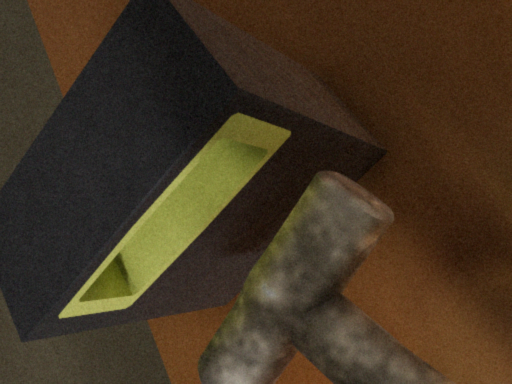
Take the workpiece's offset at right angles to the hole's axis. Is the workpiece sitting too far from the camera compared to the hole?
Yes

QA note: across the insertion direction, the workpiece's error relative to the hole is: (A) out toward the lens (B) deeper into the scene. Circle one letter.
B

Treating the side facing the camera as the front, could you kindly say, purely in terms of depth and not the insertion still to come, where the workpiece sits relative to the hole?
Behind it

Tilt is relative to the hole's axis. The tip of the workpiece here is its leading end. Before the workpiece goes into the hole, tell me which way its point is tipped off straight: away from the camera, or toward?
Away

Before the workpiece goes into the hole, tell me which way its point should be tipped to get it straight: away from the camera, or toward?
Toward

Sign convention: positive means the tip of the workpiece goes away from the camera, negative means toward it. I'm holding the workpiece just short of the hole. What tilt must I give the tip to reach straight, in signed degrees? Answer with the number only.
-2

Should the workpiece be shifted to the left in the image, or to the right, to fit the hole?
It should be shifted to the left.

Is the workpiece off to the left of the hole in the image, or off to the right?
It's off to the right.

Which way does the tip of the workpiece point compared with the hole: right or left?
Left
